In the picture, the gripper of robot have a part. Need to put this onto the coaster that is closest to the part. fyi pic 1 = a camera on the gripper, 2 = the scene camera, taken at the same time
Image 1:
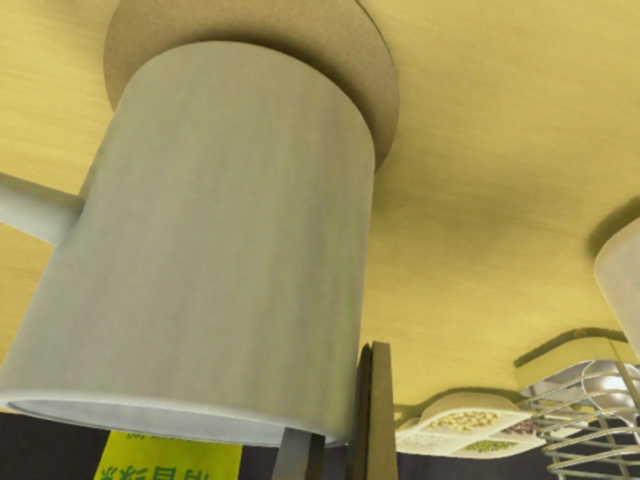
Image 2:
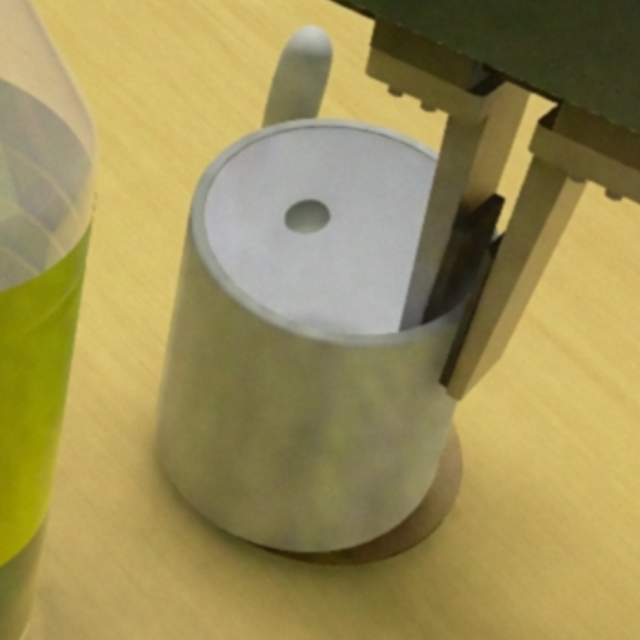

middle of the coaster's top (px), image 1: (255, 122)
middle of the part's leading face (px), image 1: (252, 158)
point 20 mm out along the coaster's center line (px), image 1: (247, 157)
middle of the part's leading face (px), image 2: (297, 430)
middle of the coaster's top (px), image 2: (313, 428)
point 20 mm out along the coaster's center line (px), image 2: (330, 387)
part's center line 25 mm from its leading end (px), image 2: (309, 381)
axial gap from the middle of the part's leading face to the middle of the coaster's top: 7.0 mm
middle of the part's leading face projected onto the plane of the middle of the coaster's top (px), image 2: (292, 444)
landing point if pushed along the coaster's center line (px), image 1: (254, 147)
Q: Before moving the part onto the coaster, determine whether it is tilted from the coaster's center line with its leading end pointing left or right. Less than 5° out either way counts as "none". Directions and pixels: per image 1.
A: none
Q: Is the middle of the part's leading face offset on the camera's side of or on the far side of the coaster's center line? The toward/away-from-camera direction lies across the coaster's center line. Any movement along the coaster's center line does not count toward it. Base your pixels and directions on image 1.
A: far side
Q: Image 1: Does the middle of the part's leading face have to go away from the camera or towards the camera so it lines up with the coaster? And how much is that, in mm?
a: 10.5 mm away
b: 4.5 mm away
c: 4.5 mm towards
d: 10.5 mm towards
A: d
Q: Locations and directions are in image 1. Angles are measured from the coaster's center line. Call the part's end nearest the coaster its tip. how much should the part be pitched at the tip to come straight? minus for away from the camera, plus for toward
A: -8°
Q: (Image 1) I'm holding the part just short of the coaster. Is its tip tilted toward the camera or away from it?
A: Toward the camera.
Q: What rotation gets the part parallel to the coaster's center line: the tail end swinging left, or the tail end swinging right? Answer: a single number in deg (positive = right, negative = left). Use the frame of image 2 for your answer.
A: 5
